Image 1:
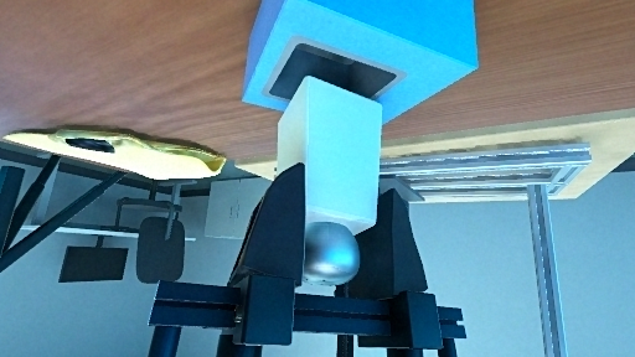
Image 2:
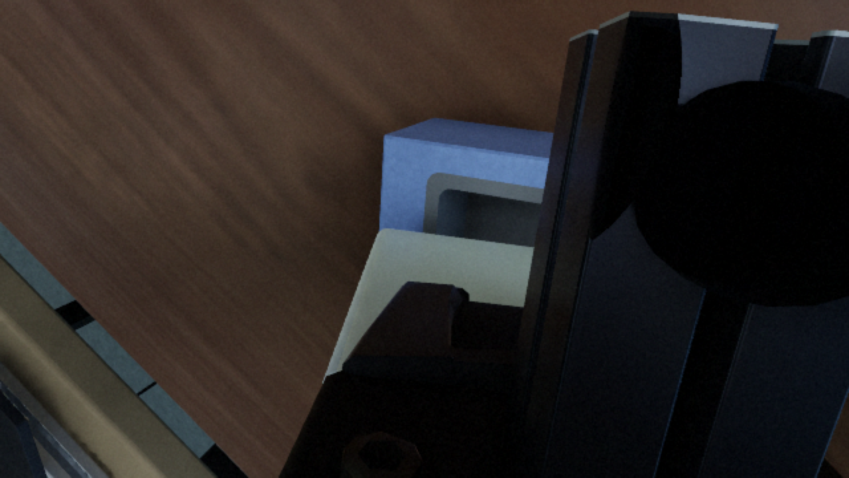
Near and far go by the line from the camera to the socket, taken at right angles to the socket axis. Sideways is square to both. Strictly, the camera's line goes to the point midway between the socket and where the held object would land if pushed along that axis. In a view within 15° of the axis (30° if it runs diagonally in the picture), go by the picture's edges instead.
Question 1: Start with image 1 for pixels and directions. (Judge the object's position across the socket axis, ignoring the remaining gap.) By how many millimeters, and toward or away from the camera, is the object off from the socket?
14 mm away from the camera.

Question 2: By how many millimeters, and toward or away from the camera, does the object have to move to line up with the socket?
14 mm toward the camera.

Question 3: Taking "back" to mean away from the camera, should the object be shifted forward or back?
forward

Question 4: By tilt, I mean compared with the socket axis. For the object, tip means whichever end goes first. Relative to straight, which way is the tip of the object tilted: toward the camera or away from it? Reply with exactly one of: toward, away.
away
